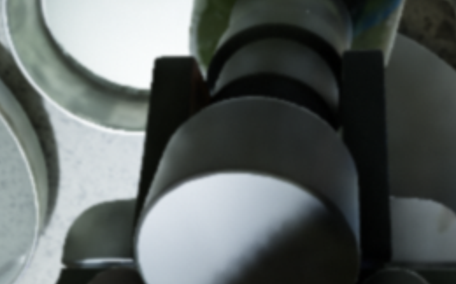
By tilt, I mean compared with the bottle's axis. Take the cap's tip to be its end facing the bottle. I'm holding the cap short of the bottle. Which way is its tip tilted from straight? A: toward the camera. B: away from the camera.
A
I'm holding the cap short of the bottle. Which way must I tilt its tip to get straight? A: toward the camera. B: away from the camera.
B
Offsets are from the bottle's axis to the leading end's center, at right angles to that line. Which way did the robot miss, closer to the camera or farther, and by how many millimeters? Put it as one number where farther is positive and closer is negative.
-3 mm
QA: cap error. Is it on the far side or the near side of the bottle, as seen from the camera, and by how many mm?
Near side, 3 mm
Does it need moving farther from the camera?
Yes.
